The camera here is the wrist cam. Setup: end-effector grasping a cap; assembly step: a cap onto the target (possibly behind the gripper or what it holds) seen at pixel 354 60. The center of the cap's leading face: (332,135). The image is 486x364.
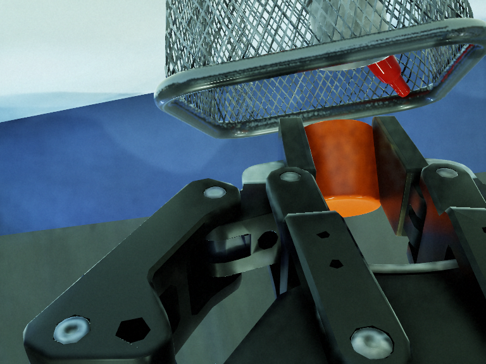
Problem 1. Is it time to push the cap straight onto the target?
No. Tilt the cap's tail end 3° right and 15° away from the camera, pivoting on its leading end. Move the cap 10 mm right and 7 mm toward the camera. Then slide it straight on.
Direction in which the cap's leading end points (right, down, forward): [-0.03, -0.95, 0.30]
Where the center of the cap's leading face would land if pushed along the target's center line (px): (322,71)
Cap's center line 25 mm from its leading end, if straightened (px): (344,210)
